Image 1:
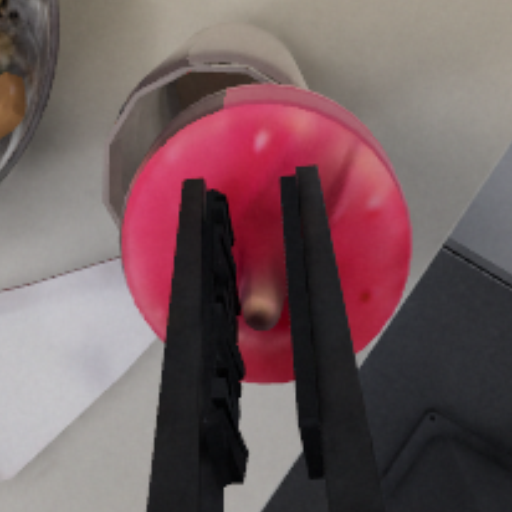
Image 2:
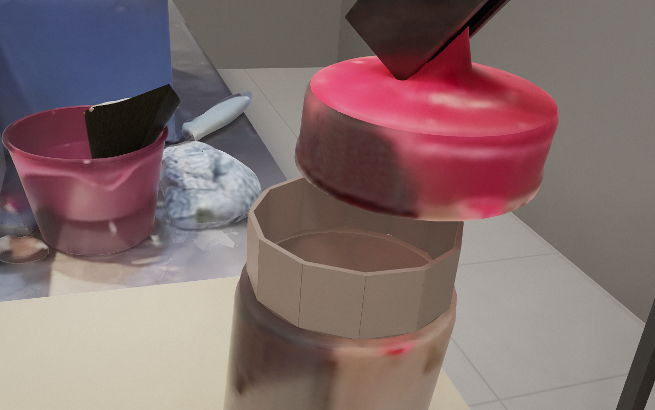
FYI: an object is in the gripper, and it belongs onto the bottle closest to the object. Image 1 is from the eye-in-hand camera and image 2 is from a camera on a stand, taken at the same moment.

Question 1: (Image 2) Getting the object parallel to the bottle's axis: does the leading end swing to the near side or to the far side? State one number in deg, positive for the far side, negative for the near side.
-1
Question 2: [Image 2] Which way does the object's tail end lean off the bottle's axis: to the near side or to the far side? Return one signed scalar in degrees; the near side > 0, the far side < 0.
+1
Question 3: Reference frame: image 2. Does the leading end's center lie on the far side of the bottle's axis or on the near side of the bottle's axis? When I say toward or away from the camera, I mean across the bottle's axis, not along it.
far side
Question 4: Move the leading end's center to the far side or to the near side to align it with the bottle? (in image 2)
near side
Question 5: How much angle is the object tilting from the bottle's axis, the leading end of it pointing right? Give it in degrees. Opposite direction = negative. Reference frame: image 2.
+1
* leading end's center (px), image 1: (265, 220)
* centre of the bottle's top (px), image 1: (214, 178)
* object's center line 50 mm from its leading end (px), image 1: (255, 286)
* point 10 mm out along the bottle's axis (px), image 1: (211, 184)
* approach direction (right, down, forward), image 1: [0.02, -0.15, 0.99]
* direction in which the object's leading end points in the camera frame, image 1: [0.04, -0.16, 0.99]
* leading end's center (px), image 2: (415, 161)
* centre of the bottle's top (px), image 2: (357, 216)
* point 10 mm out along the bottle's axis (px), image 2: (360, 180)
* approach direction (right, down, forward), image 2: [-0.07, 0.89, 0.45]
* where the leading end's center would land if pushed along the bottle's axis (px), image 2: (408, 211)
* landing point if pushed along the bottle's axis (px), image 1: (266, 208)
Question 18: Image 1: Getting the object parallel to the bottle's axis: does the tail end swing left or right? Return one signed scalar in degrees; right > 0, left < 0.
+1
